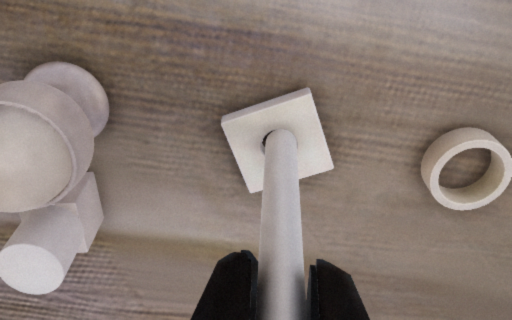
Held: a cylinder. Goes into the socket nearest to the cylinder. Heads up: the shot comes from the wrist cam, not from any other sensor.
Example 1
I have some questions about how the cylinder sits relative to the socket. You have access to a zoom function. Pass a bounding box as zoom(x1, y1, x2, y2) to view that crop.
zoom(240, 100, 350, 210)
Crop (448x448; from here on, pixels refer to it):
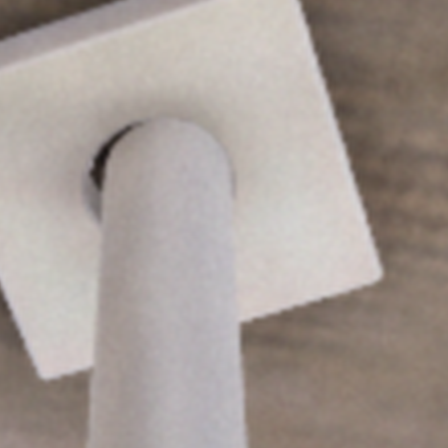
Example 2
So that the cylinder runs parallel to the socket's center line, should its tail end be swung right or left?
Right
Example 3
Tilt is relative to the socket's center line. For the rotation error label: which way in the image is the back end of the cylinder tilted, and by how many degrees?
Left, 2°
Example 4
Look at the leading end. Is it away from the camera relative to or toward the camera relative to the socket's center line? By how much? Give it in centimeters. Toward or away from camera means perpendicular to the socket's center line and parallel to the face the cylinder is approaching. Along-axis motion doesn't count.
Toward, 0.32 cm
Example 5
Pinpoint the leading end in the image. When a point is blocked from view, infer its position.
[167, 174]
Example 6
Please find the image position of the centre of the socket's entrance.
[158, 186]
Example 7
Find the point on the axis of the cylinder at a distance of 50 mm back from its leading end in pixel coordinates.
[173, 413]
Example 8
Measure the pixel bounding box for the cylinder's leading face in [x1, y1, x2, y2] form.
[104, 118, 229, 229]
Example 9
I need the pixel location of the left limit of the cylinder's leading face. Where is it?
[104, 180]
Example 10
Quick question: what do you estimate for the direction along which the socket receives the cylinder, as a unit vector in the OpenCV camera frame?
[-0.01, -0.48, 0.88]
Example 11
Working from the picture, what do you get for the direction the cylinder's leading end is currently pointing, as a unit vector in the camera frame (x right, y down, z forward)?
[0.03, -0.49, 0.87]
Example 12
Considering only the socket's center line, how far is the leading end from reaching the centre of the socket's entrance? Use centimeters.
0.34 cm
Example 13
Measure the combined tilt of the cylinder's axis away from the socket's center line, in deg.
2°
